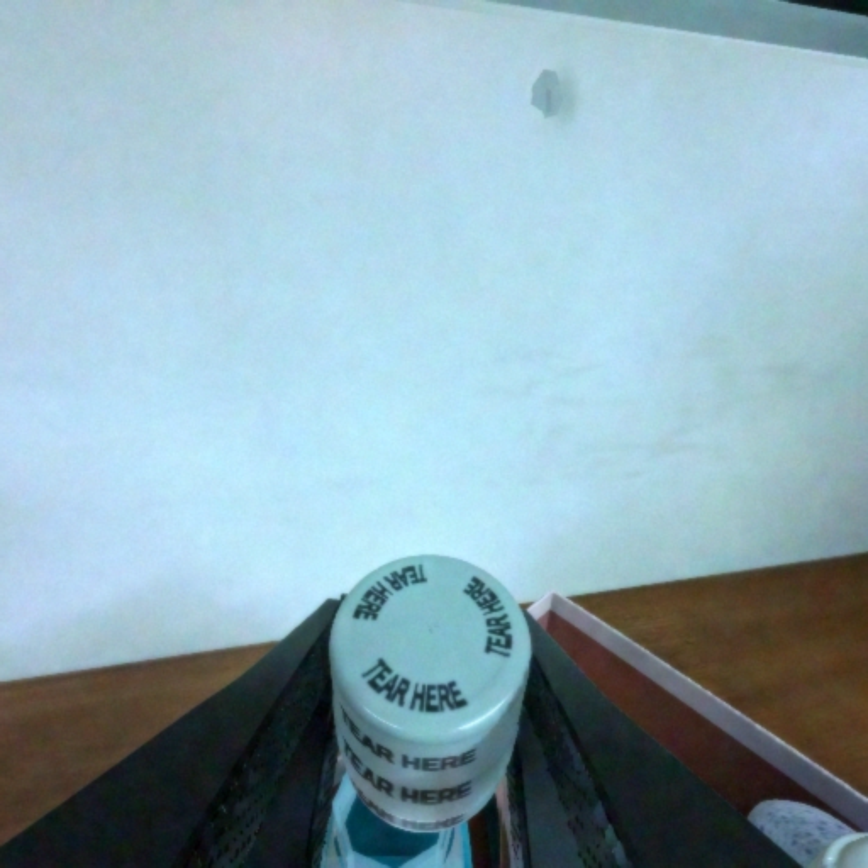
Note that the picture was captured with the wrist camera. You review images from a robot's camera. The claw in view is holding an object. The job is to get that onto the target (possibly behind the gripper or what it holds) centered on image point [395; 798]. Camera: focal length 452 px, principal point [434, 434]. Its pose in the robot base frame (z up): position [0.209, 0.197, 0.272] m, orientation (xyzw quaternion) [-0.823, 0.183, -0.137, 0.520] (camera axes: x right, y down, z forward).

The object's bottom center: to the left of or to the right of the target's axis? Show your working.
Bottom at [425, 729], target at [395, 798]
Gap along the axis ≈ 24.2 mm
Pushed straight on, it lands at [422, 800]
Its miss has a component of 27.5 px right
Scale that way ≈ 4.65 px/mm
Offset = 27.5 / 4.65 = 5.9 mm
Answer: Right

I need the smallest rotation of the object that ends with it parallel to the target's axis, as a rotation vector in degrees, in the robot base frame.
[-7, 3, 0]

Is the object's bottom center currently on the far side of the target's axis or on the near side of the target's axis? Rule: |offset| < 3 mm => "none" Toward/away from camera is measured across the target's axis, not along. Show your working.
Bottom at [425, 729], target at [395, 798]
Gap along the axis ≈ 24.2 mm
Pushed straight on, it lands at [422, 800]
Its miss has a component of 1.8 px to the near side
Scale that way ≈ 5.36 px/mm
Offset = 1.8 / 5.36 = 0.3 mm
Answer: none

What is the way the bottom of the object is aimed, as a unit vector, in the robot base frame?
[0.06, 0.13, -0.99]

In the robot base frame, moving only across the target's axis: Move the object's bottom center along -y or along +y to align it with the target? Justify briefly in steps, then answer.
Move right ≈ -5.9 mm, along [0.91, -0.42, 0.00]
Move to the far side ≈ 0.3 mm, along [0.42, 0.91, 0.00]
y: -5.9 × -0.42 + 0.3 × 0.91 = 2.8 mm
Answer: +y

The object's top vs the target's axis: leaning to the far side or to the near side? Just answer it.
Near side

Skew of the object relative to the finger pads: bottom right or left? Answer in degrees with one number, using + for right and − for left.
0

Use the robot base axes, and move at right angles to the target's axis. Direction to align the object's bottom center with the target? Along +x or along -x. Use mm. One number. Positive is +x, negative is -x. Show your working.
Move right ≈ -5.9 mm, along [0.91, -0.42, 0.00]
Move to the far side ≈ 0.3 mm, along [0.42, 0.91, 0.00]
x: -5.9 × 0.91 + 0.3 × 0.42 = -5.2 mm
Answer: -5.2

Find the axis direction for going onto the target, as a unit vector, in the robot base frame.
[0.00, 0.00, -1.00]
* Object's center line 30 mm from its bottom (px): [430, 637]
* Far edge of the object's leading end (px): [425, 651]
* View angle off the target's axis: 26°
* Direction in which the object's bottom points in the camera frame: [-0.04, 0.84, 0.55]
